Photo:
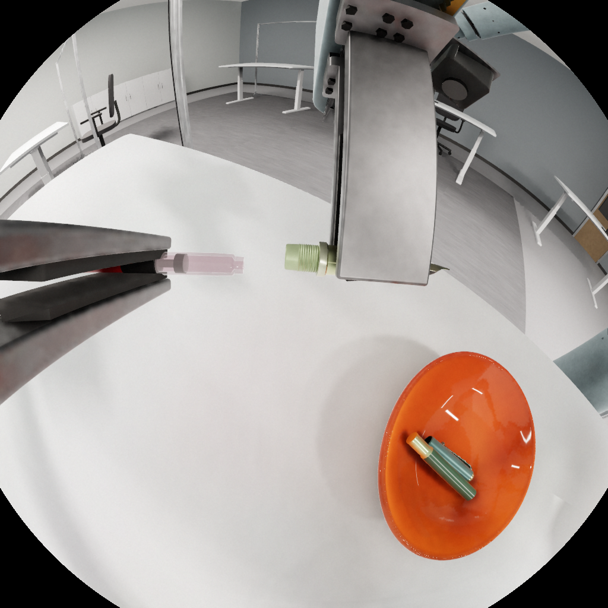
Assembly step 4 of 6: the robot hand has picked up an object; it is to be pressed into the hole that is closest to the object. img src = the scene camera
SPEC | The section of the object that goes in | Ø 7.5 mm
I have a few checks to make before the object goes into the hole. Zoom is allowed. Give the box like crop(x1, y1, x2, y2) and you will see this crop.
crop(160, 180, 350, 370)
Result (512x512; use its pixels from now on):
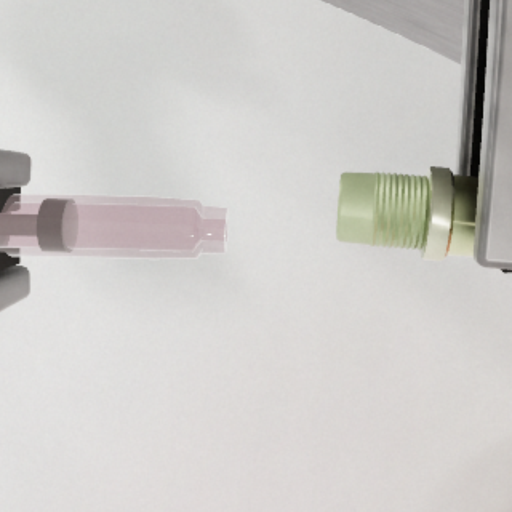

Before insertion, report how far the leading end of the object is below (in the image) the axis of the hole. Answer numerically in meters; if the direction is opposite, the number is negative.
+0.0035

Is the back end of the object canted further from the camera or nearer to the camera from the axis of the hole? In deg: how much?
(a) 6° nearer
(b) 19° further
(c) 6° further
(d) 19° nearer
a

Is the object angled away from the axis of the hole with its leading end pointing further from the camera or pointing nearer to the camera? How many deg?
Further, 6°

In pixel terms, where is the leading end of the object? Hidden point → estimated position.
(226, 230)

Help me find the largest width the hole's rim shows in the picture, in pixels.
60 px

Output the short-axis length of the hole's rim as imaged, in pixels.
2 px

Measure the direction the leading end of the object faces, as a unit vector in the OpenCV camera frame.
[0.99, 0.04, 0.16]

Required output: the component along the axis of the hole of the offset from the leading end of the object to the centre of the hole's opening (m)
0.0132 m

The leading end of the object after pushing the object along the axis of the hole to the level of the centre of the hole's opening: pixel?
(336, 236)
